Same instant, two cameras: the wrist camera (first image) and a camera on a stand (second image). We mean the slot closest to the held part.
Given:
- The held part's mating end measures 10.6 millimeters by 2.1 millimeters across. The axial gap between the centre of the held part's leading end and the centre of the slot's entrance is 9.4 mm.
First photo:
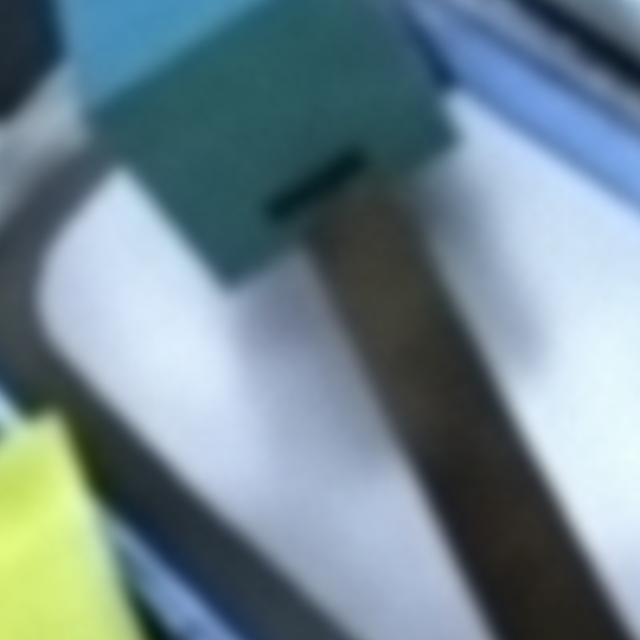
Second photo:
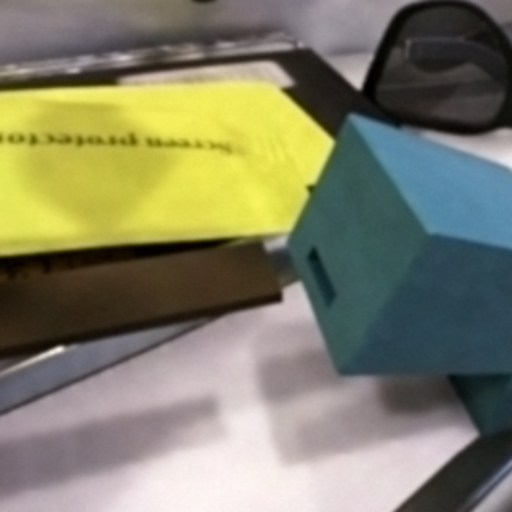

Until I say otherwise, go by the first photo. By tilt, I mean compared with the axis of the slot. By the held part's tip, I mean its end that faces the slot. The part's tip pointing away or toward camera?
toward
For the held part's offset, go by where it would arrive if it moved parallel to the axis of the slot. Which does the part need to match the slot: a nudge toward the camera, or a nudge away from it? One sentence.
It needs a nudge away from the camera.
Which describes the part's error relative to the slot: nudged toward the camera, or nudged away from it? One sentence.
It's nudged toward the camera.
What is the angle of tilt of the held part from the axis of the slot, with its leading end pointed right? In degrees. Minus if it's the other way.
-5
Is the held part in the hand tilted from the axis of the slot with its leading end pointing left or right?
left
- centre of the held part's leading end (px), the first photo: (343, 200)
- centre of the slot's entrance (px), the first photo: (315, 186)
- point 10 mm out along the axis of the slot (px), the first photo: (334, 237)
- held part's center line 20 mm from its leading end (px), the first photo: (425, 363)
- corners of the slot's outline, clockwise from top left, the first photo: (259, 207), (355, 145), (371, 166), (275, 227)
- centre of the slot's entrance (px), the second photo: (320, 276)
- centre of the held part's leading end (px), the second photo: (274, 270)
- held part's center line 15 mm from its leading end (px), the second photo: (157, 291)
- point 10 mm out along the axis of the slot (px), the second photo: (259, 269)
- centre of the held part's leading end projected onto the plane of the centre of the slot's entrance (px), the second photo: (333, 276)
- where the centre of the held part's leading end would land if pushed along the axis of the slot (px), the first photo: (325, 153)
